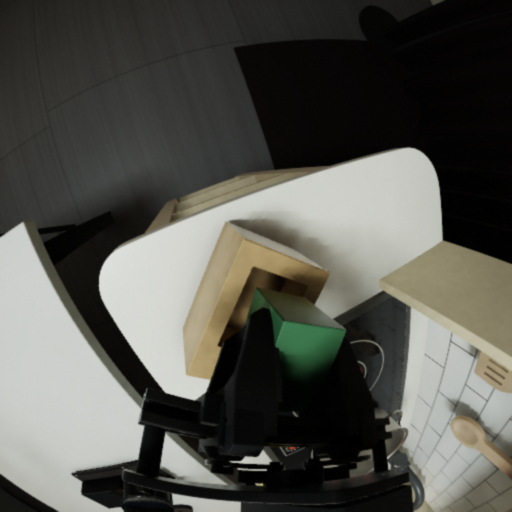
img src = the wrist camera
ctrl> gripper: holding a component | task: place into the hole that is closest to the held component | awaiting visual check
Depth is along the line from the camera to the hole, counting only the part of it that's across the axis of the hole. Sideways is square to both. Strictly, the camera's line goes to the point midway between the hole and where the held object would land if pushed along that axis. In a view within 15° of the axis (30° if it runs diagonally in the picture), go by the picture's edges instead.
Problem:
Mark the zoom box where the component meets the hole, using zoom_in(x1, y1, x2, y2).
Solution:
zoom_in(170, 230, 350, 410)
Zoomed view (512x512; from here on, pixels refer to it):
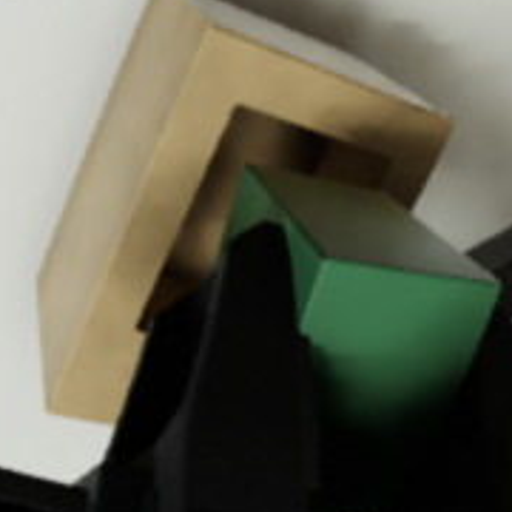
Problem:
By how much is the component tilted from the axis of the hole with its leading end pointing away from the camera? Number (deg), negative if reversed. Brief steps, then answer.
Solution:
If it were straight, the component would be seen about 38° from end-on
It's seen about 31° from end-on
Its back end leans 38 - 31 = 7° closer to the camera, so its leading end points farther from the camera
Answer: 7
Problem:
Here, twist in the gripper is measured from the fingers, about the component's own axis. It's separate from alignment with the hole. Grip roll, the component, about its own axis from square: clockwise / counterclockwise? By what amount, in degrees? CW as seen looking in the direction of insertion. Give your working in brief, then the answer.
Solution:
Across its leading end, its midline runs from (251, 376) to (317, 177)
Square in the fingers, that would run from (238, 374) to (330, 180)
So it's rolled about 7° counterclockwise
Answer: Counterclockwise, 7 degrees
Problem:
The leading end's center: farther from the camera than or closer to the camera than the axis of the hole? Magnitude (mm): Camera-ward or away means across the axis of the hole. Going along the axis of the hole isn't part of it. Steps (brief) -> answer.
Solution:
Leading end at (283, 282), hole at (265, 246)
Gap along the axis ≈ 4.8 mm
Pushed straight in, it lands at (274, 268)
Its miss has a component of 22.7 px farther from the camera
Scale that way ≈ 4.72 px/mm
Offset = 22.7 / 4.72 = 4.8 mm
Answer: Farther, 4.8 mm
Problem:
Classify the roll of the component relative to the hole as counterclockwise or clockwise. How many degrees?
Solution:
Counterclockwise, 6 degrees
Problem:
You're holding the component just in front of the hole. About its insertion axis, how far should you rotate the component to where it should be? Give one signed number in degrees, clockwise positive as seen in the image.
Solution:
+6°
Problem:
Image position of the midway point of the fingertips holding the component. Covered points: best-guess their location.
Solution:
(332, 317)
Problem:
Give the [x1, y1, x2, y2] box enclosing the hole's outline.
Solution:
[133, 102, 394, 362]
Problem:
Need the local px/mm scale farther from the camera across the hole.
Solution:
4.8
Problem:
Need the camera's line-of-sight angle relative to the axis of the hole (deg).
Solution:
35 degrees
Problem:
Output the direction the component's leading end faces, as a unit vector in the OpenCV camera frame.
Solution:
[-0.24, -0.17, 0.96]
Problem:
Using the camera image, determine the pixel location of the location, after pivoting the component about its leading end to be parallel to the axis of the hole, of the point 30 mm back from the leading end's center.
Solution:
(354, 394)
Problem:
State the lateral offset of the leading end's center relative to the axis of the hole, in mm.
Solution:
4.9 mm
